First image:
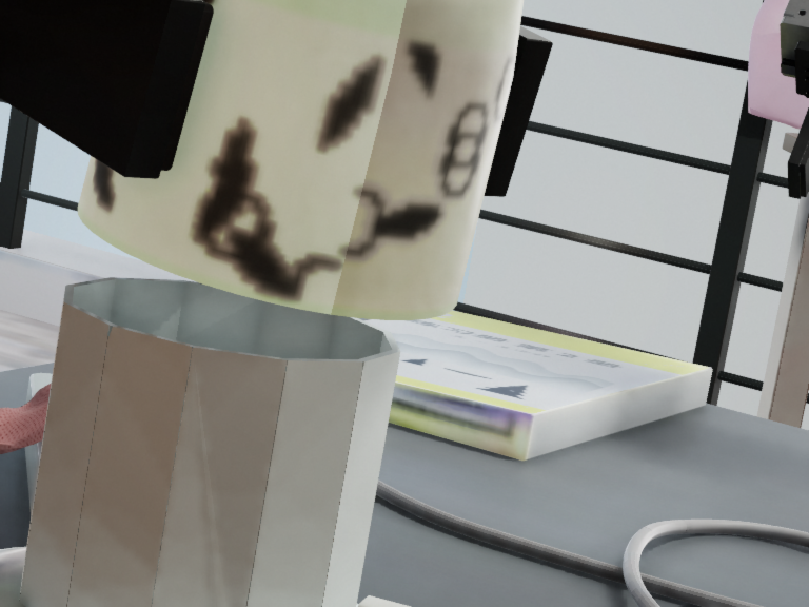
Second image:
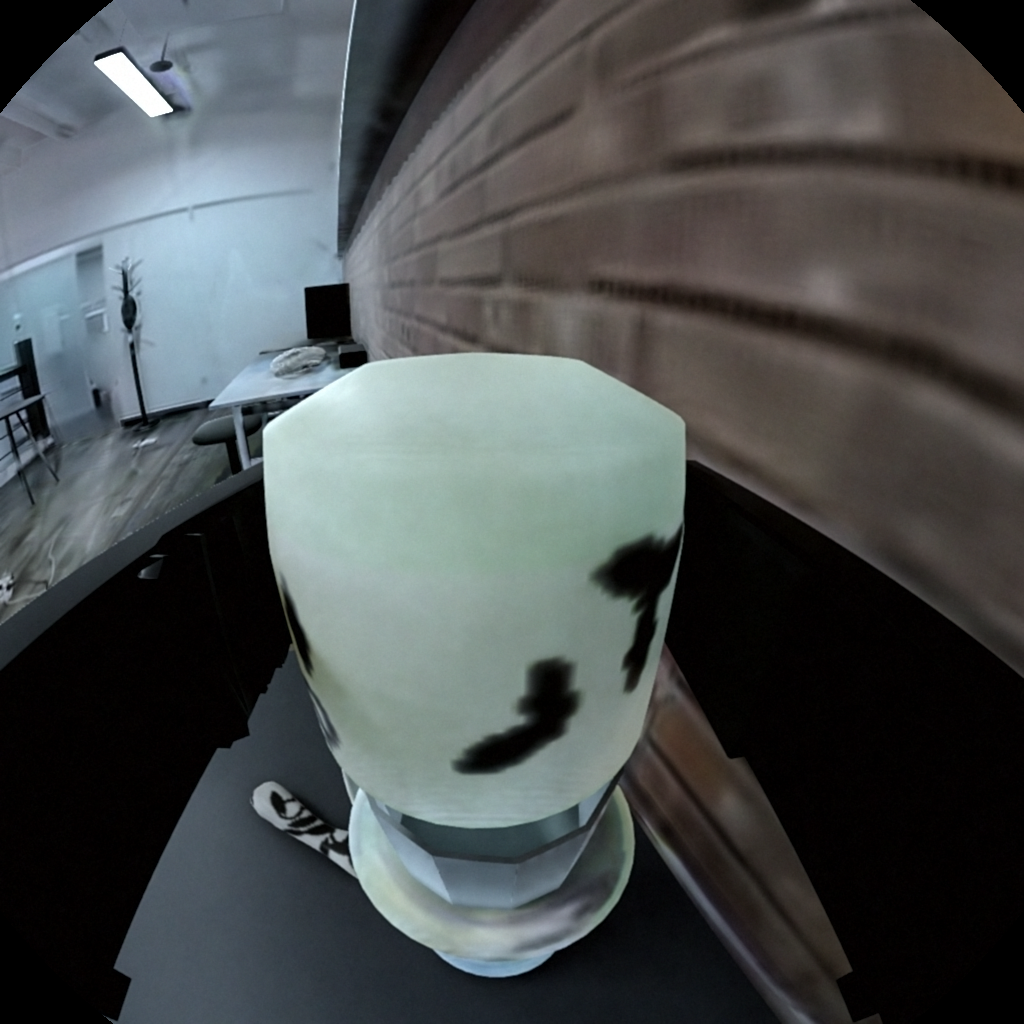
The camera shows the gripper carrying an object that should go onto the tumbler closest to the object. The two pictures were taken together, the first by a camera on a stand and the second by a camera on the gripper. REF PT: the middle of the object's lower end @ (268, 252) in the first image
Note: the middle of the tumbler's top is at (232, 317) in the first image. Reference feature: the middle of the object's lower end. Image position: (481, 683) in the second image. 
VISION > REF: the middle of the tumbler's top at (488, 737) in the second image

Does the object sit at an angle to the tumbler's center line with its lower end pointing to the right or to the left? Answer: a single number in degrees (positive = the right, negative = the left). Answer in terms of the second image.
1
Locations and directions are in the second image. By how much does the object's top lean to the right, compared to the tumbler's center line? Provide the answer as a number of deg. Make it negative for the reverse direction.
-1
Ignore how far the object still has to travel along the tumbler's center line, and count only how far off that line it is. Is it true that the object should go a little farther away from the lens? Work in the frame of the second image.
No
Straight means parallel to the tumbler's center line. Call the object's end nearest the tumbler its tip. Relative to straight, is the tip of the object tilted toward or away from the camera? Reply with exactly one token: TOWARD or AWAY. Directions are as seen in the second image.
TOWARD
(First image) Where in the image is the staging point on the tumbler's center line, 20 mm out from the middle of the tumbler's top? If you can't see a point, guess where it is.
(250, 202)
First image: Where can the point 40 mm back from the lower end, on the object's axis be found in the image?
(327, 22)
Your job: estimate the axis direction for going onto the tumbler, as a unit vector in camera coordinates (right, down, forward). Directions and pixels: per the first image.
[-0.17, 0.97, 0.17]
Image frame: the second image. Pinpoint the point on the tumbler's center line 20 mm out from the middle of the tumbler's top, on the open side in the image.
(488, 679)
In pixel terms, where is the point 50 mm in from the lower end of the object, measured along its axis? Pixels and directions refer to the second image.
(474, 432)
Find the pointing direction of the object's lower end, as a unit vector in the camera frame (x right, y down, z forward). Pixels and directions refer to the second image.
[-0.01, 0.92, 0.39]
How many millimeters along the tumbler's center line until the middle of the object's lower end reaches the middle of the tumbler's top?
12.6 mm
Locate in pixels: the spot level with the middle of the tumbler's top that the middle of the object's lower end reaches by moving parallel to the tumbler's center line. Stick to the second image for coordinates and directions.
(482, 718)
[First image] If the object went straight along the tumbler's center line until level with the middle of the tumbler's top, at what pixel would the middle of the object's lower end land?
(257, 325)
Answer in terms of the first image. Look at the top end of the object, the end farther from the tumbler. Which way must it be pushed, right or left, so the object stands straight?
Left
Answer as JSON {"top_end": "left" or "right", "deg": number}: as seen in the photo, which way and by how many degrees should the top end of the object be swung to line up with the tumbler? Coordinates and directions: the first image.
{"top_end": "left", "deg": 5}
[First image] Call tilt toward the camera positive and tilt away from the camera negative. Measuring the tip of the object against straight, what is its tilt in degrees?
-4°
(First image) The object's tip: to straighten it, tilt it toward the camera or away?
Toward, by 4°.
